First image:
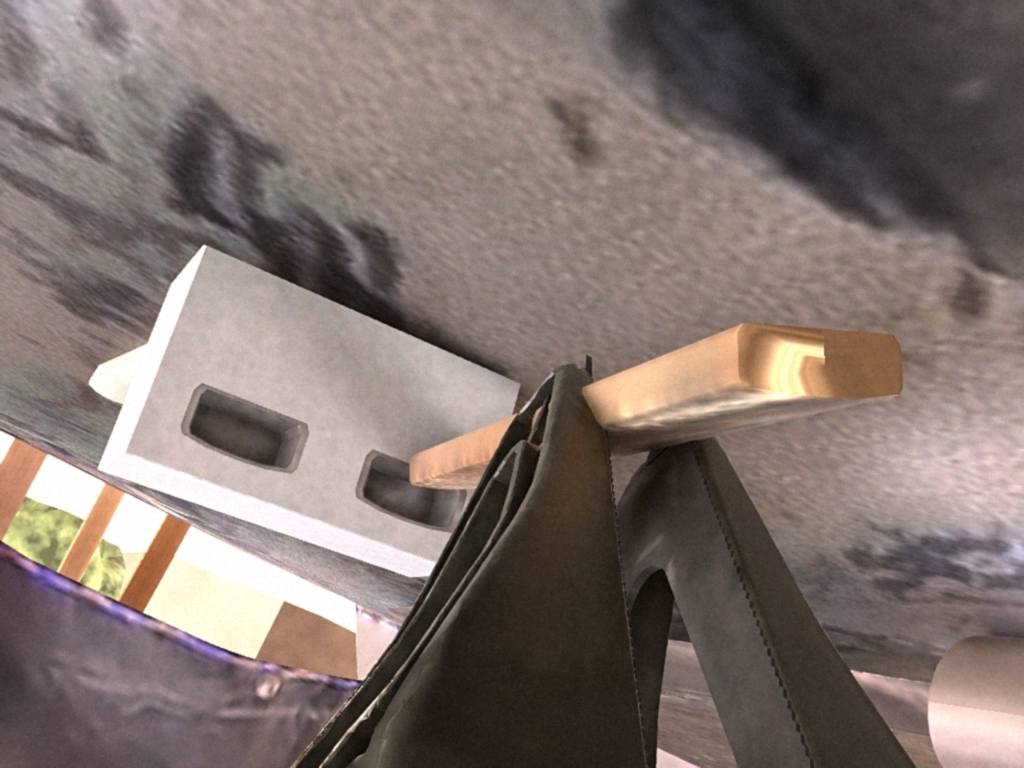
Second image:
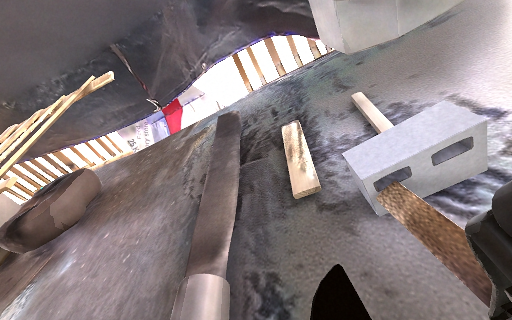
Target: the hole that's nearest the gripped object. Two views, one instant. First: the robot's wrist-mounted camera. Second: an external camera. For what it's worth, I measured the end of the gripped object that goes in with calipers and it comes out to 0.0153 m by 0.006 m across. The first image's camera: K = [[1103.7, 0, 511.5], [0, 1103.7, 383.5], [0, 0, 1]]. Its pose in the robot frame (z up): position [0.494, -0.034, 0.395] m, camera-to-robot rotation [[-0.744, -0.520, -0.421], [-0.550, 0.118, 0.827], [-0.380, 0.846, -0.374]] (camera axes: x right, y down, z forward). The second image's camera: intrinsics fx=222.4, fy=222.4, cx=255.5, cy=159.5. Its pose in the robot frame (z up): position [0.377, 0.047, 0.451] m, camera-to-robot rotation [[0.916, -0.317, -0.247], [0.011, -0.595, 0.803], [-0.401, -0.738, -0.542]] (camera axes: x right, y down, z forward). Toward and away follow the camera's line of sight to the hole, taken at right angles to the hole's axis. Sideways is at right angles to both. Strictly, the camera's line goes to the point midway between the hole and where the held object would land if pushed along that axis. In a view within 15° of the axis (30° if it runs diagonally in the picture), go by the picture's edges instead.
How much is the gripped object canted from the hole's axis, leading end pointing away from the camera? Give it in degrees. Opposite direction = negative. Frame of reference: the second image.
2

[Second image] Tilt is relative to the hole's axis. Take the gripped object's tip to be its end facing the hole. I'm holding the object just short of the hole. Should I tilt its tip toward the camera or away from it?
Toward the camera.

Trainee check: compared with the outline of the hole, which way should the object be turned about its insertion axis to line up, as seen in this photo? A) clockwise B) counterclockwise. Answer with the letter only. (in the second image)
A

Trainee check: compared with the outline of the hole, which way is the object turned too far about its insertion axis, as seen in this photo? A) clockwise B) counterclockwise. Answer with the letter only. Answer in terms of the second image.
B

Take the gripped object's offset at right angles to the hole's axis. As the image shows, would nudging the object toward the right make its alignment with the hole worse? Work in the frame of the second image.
No

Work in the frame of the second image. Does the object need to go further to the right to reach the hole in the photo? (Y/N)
Y

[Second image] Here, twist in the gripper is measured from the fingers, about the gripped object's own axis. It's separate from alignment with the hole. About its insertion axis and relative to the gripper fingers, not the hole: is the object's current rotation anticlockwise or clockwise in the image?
anticlockwise

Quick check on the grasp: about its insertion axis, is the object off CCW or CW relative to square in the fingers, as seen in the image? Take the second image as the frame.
CCW

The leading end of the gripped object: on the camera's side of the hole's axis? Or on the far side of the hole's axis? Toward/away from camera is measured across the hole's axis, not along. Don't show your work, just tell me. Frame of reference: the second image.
far side

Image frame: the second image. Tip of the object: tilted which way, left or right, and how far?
8° to the left

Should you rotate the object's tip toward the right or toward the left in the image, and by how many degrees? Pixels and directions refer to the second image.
Toward the right, 8°
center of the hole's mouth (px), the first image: [412, 494]
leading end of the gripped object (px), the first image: [449, 472]
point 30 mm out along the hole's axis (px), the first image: [487, 478]
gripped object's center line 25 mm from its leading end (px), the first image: [494, 459]
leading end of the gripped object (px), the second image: [387, 191]
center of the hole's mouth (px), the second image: [392, 179]
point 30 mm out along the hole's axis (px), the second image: [431, 221]
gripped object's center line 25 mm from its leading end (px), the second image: [423, 221]
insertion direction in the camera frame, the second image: [-0.08, -0.56, 0.82]
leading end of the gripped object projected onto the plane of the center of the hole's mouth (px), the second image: [385, 189]
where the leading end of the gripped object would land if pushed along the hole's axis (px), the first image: [446, 473]
